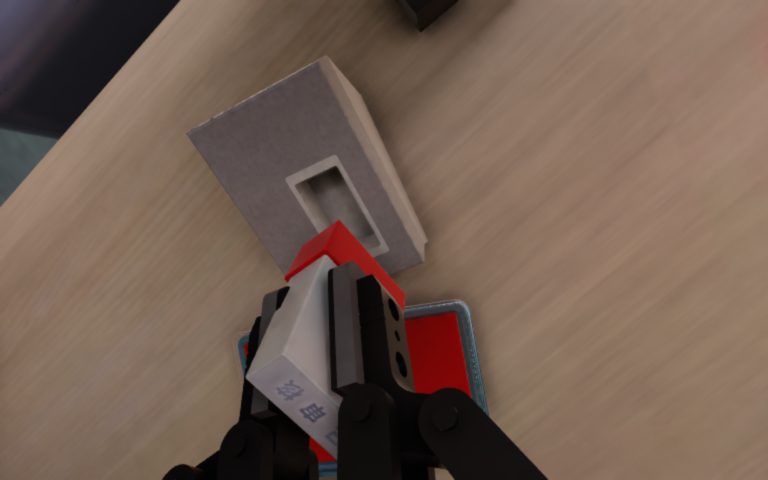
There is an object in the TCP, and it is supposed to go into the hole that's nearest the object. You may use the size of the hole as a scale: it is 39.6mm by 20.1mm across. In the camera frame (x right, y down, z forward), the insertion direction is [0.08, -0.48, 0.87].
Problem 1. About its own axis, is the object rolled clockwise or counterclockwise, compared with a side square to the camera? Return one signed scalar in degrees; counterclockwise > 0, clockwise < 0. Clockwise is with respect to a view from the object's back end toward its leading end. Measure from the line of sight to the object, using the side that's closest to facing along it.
-35
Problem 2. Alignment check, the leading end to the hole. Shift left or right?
left
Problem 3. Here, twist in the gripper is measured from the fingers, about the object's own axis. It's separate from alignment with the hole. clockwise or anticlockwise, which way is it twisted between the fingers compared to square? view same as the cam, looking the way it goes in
anticlockwise
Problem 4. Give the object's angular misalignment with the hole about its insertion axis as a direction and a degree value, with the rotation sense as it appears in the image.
anticlockwise 12 deg
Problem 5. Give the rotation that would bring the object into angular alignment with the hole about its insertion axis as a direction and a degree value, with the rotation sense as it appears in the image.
clockwise 12 deg
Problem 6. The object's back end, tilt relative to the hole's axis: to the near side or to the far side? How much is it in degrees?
near side, 2 degrees
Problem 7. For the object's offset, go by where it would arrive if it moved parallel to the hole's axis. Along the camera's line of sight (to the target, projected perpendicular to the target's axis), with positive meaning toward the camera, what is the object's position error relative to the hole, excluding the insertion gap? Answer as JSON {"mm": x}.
{"mm": -1.7}
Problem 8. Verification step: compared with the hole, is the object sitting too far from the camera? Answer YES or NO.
YES
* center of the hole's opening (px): (338, 215)
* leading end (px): (354, 271)
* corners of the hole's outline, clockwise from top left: (293, 185), (336, 165), (381, 244), (341, 261)
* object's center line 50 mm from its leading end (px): (325, 367)
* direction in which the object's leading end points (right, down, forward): [0.10, -0.45, 0.89]
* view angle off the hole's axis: 28 degrees
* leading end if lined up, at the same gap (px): (323, 257)
